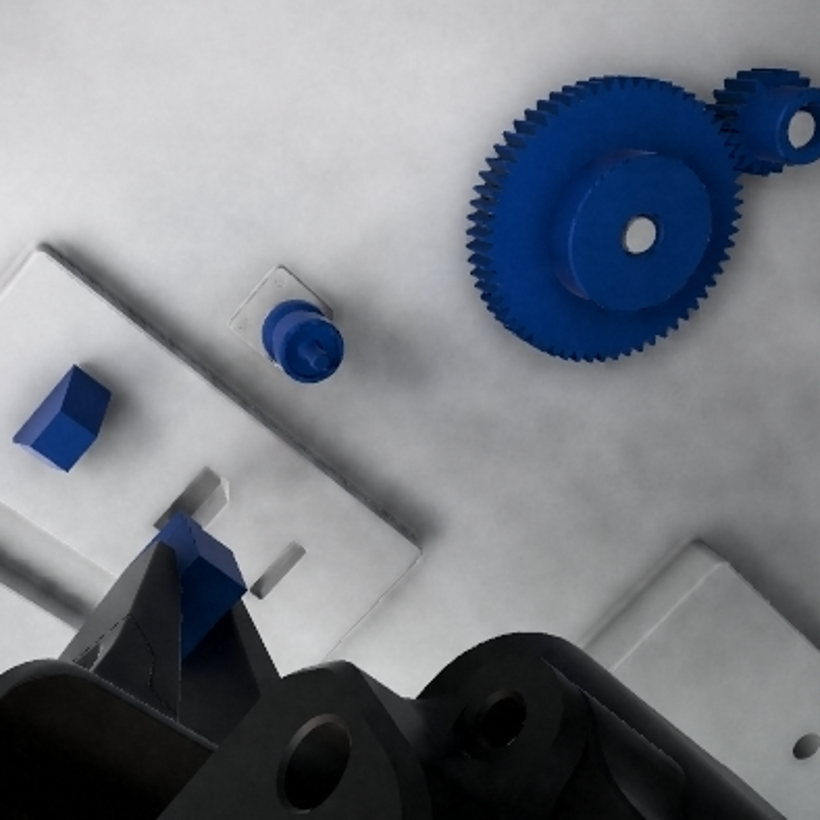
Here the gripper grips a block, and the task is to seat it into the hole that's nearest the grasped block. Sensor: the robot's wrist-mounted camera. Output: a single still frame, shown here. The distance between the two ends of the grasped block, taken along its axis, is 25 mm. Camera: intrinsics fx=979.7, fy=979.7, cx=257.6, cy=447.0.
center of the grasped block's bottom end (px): (168, 548)
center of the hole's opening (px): (195, 508)
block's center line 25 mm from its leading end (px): (186, 612)
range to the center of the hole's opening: 22.4 cm
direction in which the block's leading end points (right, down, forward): [-0.22, -0.38, 0.90]
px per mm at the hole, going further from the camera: 3.9
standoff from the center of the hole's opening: 1.95 cm
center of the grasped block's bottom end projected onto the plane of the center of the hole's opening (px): (157, 509)
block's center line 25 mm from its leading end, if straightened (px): (184, 611)

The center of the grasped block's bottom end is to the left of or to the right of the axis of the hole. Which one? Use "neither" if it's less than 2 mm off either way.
left

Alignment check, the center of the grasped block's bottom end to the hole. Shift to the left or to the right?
right

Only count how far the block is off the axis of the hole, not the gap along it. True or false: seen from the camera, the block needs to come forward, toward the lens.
False

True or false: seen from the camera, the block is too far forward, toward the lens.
True
